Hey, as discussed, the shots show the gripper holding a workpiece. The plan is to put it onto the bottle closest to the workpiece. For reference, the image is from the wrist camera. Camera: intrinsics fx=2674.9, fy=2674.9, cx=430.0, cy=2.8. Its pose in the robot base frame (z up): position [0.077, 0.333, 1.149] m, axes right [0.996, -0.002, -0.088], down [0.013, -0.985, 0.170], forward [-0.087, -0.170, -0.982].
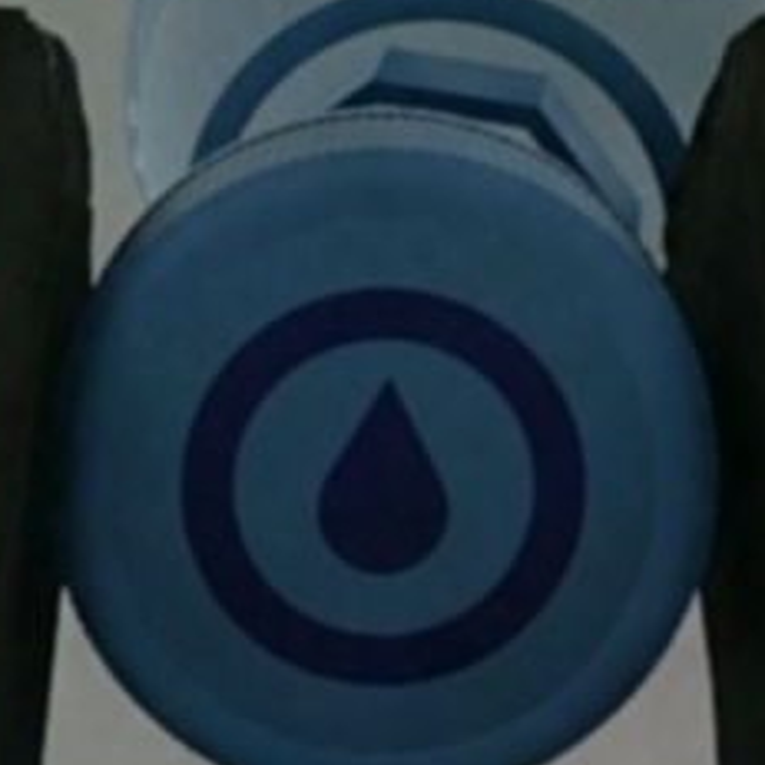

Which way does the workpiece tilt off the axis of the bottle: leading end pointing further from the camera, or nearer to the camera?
further
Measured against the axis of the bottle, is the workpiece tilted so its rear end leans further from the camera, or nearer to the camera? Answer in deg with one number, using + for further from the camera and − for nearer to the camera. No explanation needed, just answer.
-7
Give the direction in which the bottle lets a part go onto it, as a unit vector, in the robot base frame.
[0.00, 0.00, -1.00]
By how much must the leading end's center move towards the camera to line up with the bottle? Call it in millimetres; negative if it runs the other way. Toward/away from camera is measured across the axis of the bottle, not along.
+0.3
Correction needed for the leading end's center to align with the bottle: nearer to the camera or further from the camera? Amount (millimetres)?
nearer, 0.3 mm
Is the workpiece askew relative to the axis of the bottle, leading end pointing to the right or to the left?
left
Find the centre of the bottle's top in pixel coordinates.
x=422, y=288
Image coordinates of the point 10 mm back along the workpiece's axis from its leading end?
x=382, y=469
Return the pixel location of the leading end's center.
x=380, y=419
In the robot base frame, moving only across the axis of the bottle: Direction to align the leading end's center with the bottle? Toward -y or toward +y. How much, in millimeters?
+y, 0.3 mm
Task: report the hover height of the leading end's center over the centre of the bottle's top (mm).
22.7 mm
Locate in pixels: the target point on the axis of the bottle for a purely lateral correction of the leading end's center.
x=381, y=413
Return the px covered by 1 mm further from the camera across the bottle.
16.6
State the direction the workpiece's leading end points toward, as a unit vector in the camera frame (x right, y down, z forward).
[-0.03, -0.08, 1.00]
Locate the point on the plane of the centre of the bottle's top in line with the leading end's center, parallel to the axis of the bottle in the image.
x=421, y=293
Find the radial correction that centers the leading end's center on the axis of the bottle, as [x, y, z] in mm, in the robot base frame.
[0.1, 0.3, 0.0]
